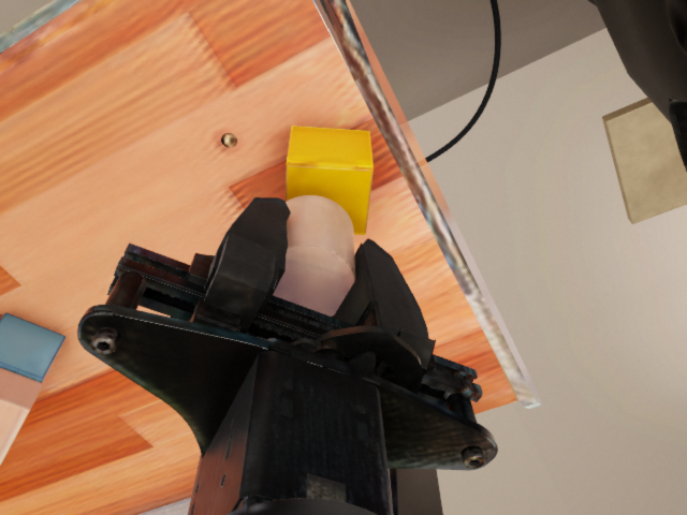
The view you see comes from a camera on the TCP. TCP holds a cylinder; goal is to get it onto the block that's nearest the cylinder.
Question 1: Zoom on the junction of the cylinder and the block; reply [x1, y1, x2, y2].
[170, 80, 410, 320]
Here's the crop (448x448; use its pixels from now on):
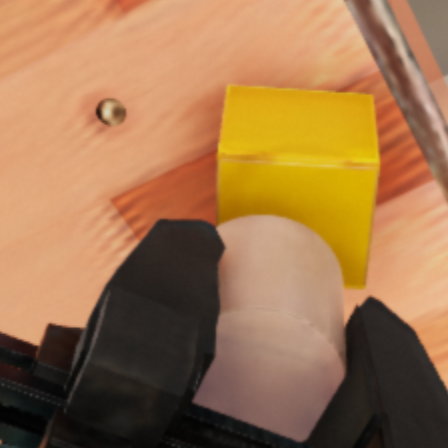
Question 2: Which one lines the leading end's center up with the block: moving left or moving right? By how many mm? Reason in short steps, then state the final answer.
Leading end at (263, 283), block at (294, 226)
Gap along the axis ≈ 7.8 mm
Pushed straight on, it lands at (265, 260)
Its miss has a component of 27.3 px left
Scale that way ≈ 5.36 px/mm
Offset = 27.3 / 5.36 = 5.1 mm
Final answer: 5.1 mm right
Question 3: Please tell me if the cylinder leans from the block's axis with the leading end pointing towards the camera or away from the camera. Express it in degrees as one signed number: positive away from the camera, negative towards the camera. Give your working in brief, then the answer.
If it were straight, the cylinder would be seen about 34° from end-on
It's seen about 32° from end-on
Its rear end leans 34 - 32 = 2° towards the camera, so its leading end points away from the camera
Final answer: 2
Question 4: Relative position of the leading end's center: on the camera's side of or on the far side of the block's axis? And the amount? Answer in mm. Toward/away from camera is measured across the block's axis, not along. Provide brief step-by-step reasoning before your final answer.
Leading end at (263, 283), block at (294, 226)
Gap along the axis ≈ 7.8 mm
Pushed straight on, it lands at (265, 260)
Its miss has a component of 36.1 px away from the camera
Scale that way ≈ 4.59 px/mm
Offset = 36.1 / 4.59 = 7.9 mm
Final answer: 7.9 mm to the far side
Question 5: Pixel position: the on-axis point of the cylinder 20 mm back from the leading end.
(259, 347)
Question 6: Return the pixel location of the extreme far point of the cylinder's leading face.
(260, 348)
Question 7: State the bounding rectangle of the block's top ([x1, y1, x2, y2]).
[213, 152, 381, 293]
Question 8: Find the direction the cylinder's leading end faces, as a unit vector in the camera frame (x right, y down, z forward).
[-0.01, -0.57, 0.82]
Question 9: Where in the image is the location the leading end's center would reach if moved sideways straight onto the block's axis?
(293, 248)
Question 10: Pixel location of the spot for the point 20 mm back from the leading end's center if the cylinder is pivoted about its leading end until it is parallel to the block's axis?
(258, 349)
